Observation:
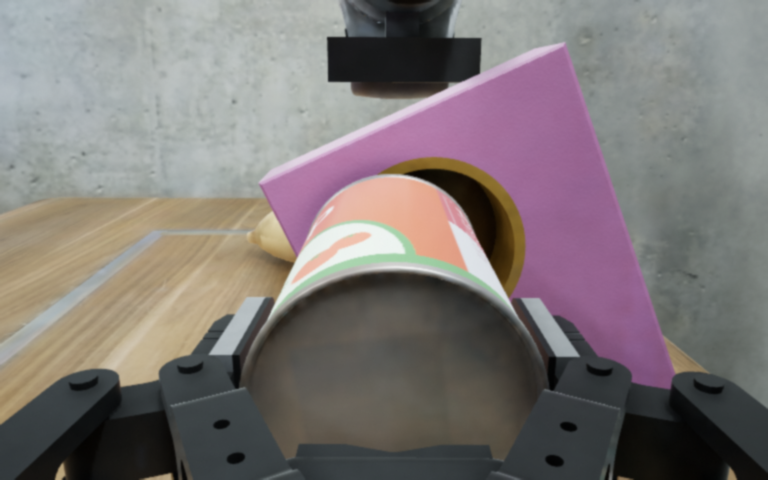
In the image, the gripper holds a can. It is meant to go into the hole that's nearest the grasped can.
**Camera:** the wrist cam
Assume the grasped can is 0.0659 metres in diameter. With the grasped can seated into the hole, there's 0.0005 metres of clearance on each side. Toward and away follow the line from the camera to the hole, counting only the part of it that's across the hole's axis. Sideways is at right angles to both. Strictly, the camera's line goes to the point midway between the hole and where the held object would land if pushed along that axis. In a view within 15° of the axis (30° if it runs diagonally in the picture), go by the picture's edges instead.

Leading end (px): (391, 259)
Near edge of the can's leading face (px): (360, 179)
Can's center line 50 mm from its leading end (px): (392, 313)
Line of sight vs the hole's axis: 19°
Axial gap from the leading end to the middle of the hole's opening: 5.2 mm
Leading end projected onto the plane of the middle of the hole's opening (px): (390, 255)
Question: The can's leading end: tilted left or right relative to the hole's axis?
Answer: Right
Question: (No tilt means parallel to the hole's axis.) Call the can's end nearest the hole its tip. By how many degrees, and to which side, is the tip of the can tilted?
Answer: 4° to the right
